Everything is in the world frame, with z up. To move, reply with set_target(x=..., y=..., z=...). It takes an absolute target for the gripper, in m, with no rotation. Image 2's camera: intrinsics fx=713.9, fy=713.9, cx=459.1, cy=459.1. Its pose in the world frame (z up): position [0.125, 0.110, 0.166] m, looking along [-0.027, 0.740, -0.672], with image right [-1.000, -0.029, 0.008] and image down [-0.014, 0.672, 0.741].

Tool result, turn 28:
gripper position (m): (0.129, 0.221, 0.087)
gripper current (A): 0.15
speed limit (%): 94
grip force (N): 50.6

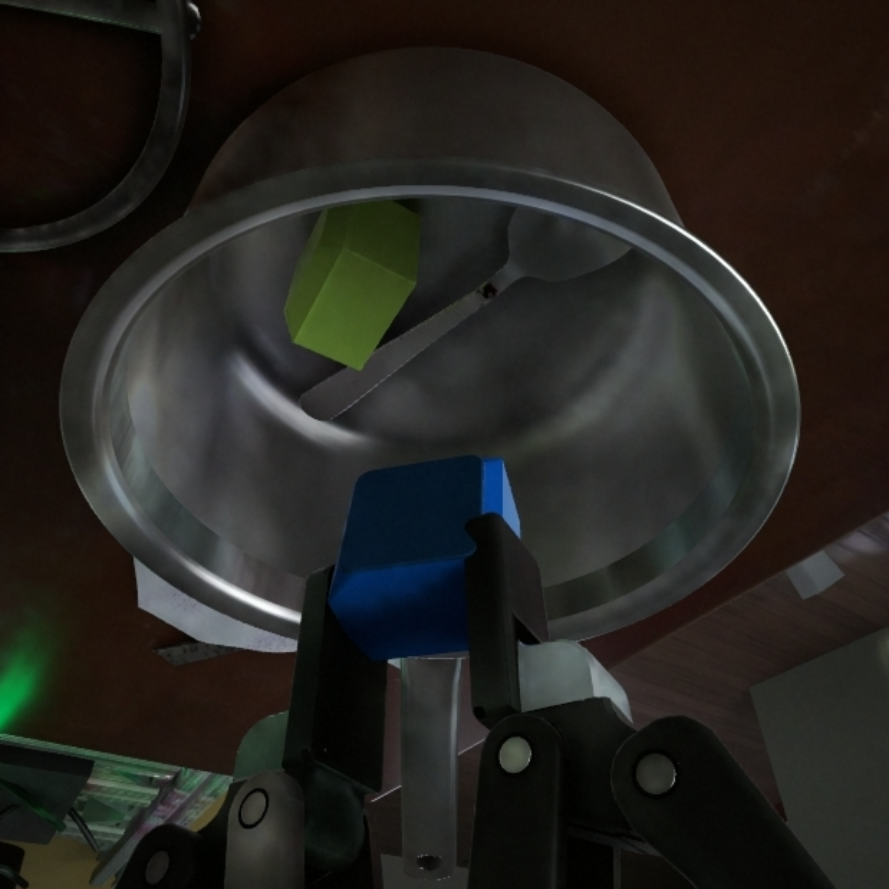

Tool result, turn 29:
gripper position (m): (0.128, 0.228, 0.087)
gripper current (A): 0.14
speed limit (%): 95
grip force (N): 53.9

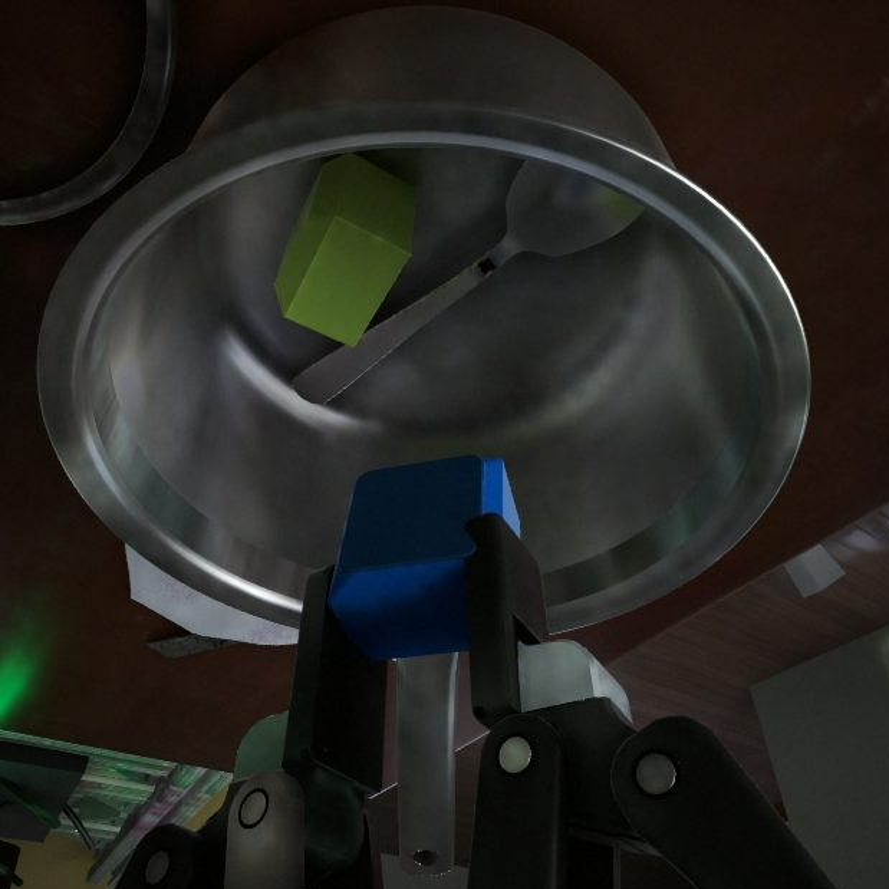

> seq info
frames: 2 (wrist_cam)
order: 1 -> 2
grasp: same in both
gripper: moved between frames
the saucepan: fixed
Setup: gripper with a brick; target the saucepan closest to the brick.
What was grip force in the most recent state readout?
53.9 N
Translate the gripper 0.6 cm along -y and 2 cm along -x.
set_target(x=0.108, y=0.222, z=0.087)
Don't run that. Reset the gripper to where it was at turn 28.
set_target(x=0.129, y=0.221, z=0.087)
